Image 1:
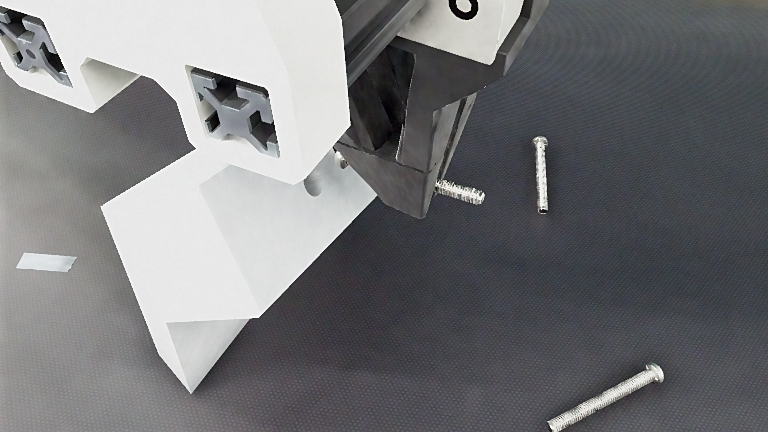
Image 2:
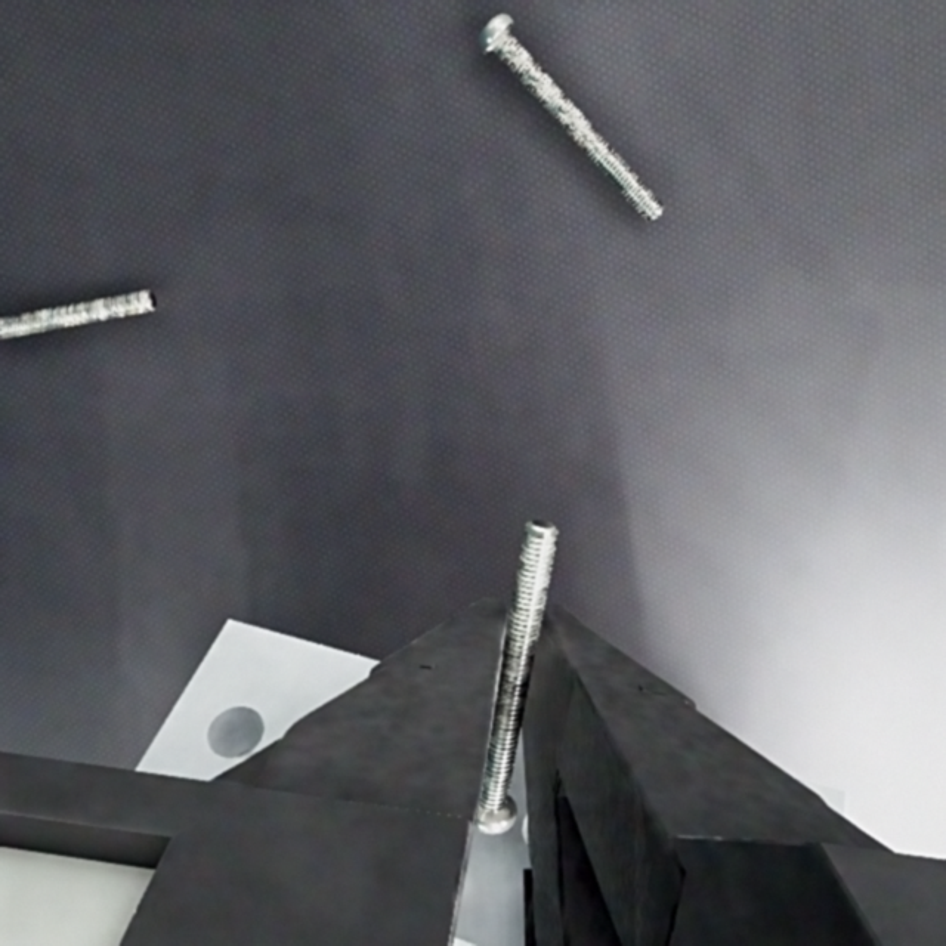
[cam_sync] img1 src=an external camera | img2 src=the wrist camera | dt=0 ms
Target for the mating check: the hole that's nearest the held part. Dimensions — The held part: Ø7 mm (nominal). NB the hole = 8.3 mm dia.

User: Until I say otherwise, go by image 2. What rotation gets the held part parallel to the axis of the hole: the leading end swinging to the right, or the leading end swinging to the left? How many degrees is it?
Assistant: right, 6 degrees

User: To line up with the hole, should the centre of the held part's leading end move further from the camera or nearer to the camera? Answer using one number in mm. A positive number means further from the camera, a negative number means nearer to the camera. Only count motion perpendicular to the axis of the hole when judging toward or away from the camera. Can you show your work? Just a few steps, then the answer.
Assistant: Image 2: leading end at (487, 821), hole at (553, 830)
Image 1: leading end at (337, 154), hole at (313, 181)
Let g be the gap along the axis, d the offset away from image 2's camera, and s the offset to the right in image 2
s ≈ -8.8 mm
In image 2 it looks -0.4 mm out along the axis: 0.39 g + 0.92 d + 0.08 s = -0.4
In image 1 it looks 8.2 mm out along the axis: 0.79 g + 0.31 d - 0.53 s = 8.2
Solving: g = 5.2 mm, d = -1.9 mm
So: +1.9

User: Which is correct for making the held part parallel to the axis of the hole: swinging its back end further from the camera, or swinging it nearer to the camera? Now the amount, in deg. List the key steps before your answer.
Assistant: Leading end at (487, 821)
30 mm back along its center line: (525, 620)
If it were straight, that would be at (488, 702)
The difference has a component of 101.6 px further from the camera
At about 7.58 px/mm, that's 101.6 / 7.58 = 13.4 mm
Its back end leans asin(13.4 / 30) = 27° that way, so its leading end points nearer to the camera
So: nearer, 27 degrees

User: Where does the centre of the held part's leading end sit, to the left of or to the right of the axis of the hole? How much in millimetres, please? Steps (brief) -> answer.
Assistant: Leading end at (487, 821), hole at (553, 830)
Gap along the axis ≈ 5.3 mm
Pushed straight in, it lands at (487, 837)
Its miss has a component of 64.9 px to the left
Scale that way ≈ 7.41 px/mm
Offset = 64.9 / 7.41 = 8.8 mm
So: left, 8.8 mm
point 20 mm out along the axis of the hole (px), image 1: (373, 170)
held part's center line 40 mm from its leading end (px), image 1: (473, 195)
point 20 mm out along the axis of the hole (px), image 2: (562, 760)
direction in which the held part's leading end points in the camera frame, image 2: [-0.14, 0.93, 0.33]
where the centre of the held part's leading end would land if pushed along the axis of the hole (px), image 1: (322, 157)

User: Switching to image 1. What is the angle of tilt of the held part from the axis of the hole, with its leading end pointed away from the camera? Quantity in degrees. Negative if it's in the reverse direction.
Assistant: -8
